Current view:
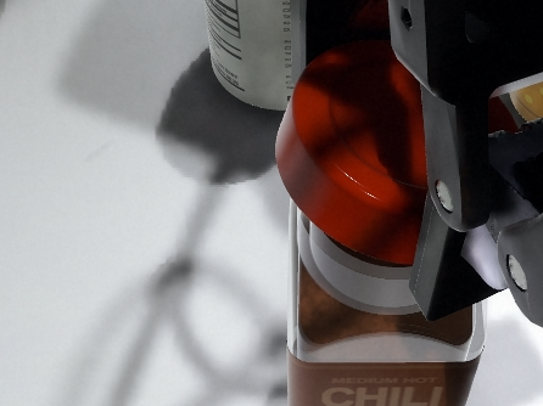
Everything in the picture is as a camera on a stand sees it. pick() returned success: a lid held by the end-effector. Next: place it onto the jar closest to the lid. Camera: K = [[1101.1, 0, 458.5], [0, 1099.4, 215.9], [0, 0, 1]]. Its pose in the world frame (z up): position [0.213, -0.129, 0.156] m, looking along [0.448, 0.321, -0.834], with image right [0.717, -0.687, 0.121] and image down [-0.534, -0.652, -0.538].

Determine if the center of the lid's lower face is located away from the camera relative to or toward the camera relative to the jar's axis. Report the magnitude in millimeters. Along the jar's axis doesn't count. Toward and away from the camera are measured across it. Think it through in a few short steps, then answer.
Bottom at [391, 170], jar at [394, 195]
Gap along the axis ≈ 10.7 mm
Pushed straight on, it lands at [387, 201]
Its miss has a component of 7.6 px toward the camera
Scale that way ≈ 4.23 px/mm
Offset = 7.6 / 4.23 = 1.8 mm
Answer: 1.8 mm toward
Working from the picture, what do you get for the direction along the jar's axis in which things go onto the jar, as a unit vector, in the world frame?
[0.00, 0.00, -1.00]
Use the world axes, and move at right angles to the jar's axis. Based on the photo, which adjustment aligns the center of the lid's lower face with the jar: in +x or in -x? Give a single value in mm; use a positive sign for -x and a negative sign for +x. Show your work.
Move right ≈ 1.2 mm, along [0.67, -0.74, 0.00]
Move away from the camera ≈ 1.8 mm, along [0.74, 0.67, 0.00]
x: 1.2 × 0.67 + 1.8 × 0.74 = 2.1 mm
Answer: -2.1
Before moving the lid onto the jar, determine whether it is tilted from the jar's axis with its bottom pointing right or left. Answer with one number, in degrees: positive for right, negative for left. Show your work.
Bottom at [391, 170]
10 mm back along its center line: [408, 135]
If it were straight, that would be at [395, 139]
The difference has a component of 12.3 px right
At about 5.54 px/mm, that's 12.3 / 5.54 = 2.2 mm
Its top leans asin(2.2 / 10) = 13° that way, so its bottom points left
Answer: -13
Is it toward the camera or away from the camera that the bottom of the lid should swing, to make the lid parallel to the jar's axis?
away
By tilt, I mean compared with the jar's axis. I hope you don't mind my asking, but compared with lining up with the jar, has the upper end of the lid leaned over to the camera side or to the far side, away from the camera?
Far side
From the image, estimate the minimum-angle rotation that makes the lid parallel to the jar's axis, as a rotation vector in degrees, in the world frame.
[-4, -15, 0]
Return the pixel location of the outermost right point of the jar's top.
[491, 207]
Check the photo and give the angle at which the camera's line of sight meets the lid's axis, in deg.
45
